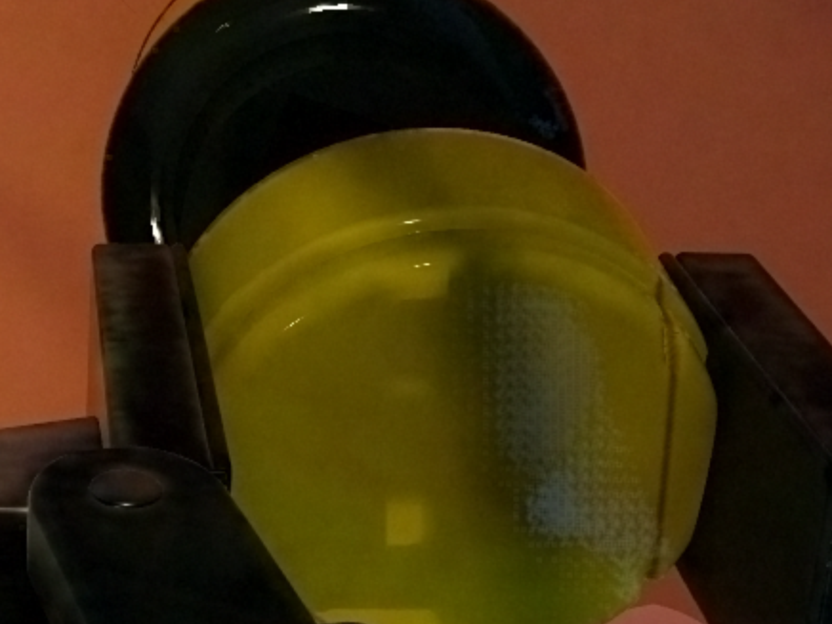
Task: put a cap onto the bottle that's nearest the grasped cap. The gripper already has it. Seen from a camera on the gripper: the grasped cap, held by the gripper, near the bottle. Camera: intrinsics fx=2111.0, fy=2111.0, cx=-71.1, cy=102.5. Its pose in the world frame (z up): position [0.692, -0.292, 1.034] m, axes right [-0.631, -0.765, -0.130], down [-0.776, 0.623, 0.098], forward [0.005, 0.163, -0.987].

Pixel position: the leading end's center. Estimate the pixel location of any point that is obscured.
(409, 345)
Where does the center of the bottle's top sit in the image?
(360, 238)
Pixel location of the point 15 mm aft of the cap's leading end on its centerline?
(445, 465)
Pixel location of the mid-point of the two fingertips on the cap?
(406, 359)
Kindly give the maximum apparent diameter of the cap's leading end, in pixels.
510 px
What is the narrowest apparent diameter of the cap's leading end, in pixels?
405 px
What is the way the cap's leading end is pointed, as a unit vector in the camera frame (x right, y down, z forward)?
[0.02, -0.48, 0.88]
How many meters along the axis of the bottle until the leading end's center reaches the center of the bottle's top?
Unclear when looking along the axis: probably 0.011 to 0.031 m. A look from the side would settle it.
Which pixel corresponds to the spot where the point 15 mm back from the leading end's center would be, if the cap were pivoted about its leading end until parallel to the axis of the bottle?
(428, 389)
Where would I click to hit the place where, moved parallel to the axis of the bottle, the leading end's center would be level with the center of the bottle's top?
(382, 286)
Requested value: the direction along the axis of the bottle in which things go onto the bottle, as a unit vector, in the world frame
[0.00, 0.00, -1.00]
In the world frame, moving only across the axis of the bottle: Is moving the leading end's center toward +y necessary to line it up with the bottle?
no
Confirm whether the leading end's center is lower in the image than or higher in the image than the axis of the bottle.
lower
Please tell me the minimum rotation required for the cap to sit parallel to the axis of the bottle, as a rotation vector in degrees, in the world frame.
[10, 22, 0]
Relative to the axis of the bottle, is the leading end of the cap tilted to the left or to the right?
left
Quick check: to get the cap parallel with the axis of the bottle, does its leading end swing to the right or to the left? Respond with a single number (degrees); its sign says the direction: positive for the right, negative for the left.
6
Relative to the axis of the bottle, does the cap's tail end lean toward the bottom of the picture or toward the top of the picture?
down
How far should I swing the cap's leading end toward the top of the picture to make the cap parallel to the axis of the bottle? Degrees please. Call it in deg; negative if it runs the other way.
-23
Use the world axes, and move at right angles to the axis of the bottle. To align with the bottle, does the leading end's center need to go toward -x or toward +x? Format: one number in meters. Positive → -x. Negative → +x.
-0.005
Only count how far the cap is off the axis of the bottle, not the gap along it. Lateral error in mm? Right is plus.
2 mm
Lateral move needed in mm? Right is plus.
-2 mm
